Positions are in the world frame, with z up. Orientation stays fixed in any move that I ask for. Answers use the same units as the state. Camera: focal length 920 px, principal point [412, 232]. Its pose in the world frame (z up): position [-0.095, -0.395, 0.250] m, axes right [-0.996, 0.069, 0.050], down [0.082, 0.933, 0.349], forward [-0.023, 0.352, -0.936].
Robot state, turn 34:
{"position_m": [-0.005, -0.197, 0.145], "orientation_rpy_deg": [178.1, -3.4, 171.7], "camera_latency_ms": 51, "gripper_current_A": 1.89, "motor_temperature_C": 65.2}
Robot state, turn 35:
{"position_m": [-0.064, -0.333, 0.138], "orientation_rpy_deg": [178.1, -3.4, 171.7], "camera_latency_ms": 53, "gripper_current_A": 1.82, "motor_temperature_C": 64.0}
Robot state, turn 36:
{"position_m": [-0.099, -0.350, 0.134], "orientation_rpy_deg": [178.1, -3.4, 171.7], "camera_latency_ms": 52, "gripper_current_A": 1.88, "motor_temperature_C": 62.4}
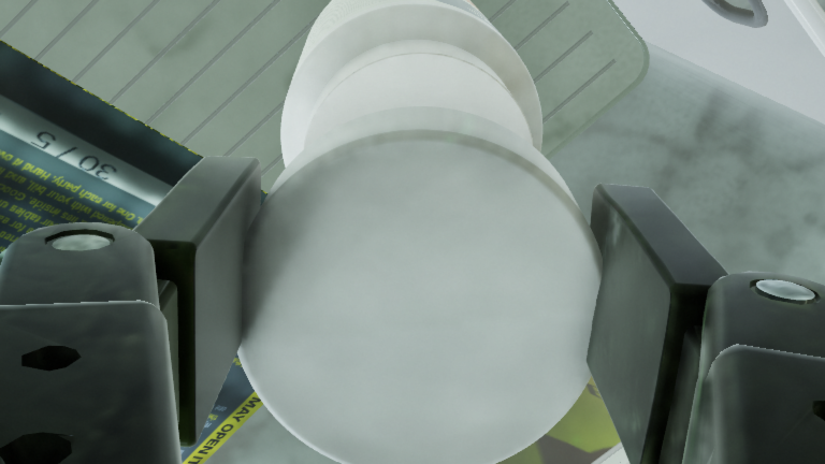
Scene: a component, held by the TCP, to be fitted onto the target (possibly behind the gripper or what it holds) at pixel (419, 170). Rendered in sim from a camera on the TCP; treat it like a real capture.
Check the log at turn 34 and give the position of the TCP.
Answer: [-0.005, -0.197, 0.145]

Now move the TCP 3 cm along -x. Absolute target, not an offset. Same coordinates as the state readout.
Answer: [-0.129, -0.350, 0.134]

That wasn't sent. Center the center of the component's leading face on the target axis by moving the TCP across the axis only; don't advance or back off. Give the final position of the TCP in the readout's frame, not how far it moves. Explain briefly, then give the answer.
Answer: Now at [-0.099, -0.350, 0.134]
Move by [-0.002, -0.004, 0.000]
x: -0.099 - 0.002 = -0.101
y: -0.350 - 0.004 = -0.354
z: 0.134 + 0.000 = 0.134
Final answer: [-0.101, -0.354, 0.134]
